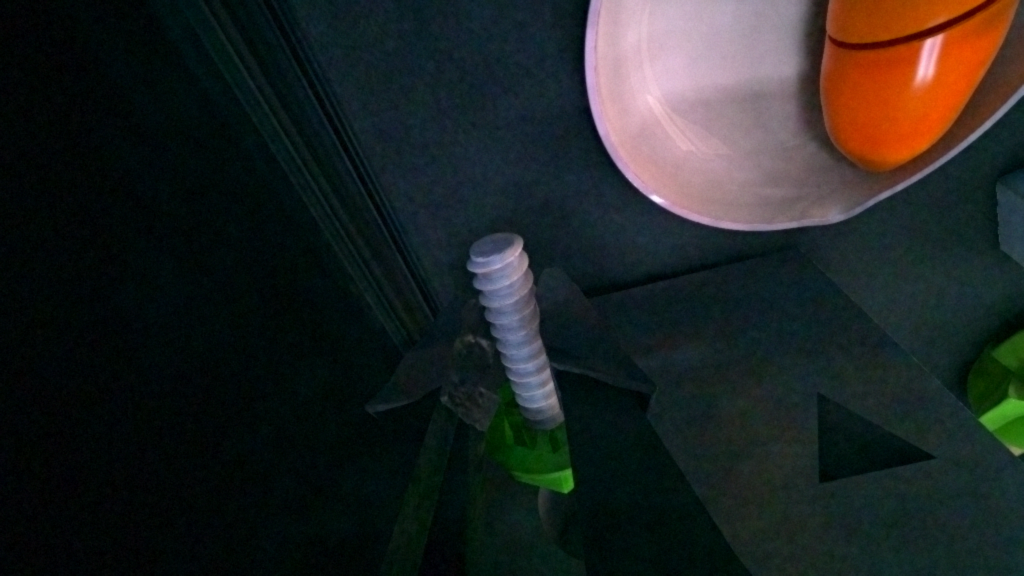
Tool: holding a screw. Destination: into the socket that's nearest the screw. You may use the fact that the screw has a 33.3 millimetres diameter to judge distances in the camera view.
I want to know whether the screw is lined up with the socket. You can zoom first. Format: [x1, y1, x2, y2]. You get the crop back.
[360, 136, 800, 576]
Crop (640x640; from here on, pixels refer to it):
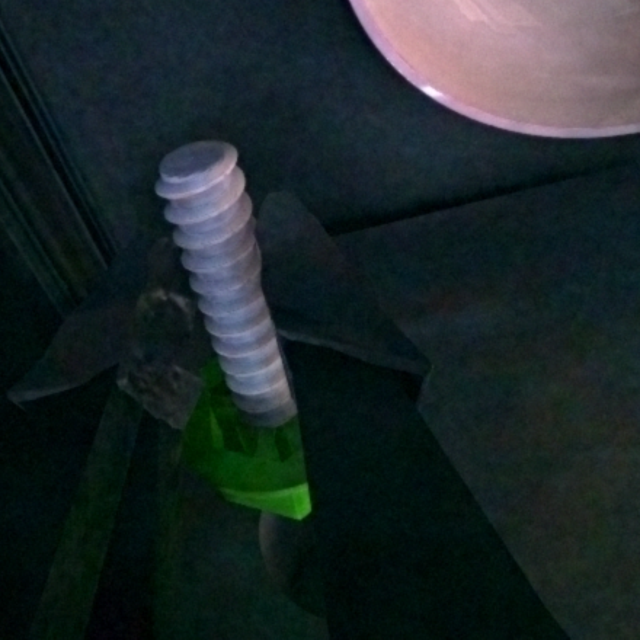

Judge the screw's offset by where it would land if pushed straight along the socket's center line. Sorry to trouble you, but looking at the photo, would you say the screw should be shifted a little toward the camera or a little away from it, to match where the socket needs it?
toward

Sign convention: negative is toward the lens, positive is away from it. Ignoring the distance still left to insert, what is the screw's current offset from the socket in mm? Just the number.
2.1

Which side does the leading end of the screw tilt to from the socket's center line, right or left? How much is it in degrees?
Right, 1°

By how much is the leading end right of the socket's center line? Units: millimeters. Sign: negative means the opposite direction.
-7.0

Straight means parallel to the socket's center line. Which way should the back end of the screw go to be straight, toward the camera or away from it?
Toward the camera, by 7°.

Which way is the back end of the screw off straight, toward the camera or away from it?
Away from the camera, by 7°.
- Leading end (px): x=287, y=452
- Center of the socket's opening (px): x=347, y=525
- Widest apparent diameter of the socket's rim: 184 px
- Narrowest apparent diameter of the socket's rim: 177 px
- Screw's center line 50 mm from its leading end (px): x=211, y=218
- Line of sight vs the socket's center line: 26°
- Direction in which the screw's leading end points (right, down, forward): [0.26, 0.81, 0.52]
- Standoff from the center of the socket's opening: 26.3 mm
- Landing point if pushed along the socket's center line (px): x=310, y=524
